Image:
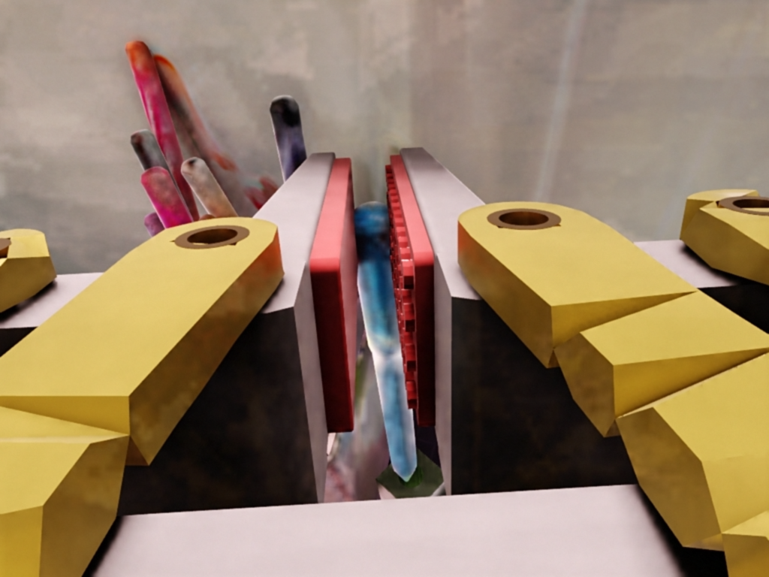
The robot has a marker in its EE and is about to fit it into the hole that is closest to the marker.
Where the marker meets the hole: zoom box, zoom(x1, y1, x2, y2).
zoom(360, 440, 460, 540)
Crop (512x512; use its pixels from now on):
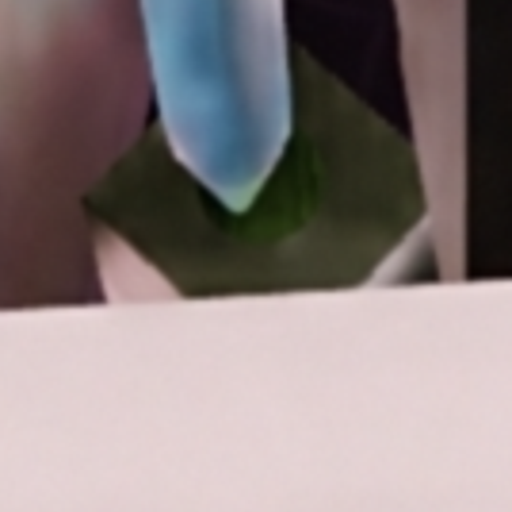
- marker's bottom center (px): (238, 201)
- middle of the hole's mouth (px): (259, 178)
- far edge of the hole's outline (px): (250, 115)
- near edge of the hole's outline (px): (269, 243)
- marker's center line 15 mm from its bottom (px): (227, 115)
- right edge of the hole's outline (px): (324, 168)
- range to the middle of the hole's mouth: 22.3 cm
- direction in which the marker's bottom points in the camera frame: [0.08, 0.65, 0.76]
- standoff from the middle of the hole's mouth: 7.1 mm
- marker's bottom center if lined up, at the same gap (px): (254, 141)
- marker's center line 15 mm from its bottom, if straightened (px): (225, 119)

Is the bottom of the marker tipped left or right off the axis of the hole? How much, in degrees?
1° left

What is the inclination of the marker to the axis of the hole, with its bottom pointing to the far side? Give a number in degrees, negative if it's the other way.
-1

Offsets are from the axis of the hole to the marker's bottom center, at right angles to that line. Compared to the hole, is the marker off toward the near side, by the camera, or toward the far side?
Toward the near side, 4.1 mm.

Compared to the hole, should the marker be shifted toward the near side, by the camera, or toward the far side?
Toward the far side, 4.1 mm.

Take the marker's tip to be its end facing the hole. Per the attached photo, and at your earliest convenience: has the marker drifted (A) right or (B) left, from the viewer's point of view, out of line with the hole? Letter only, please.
B
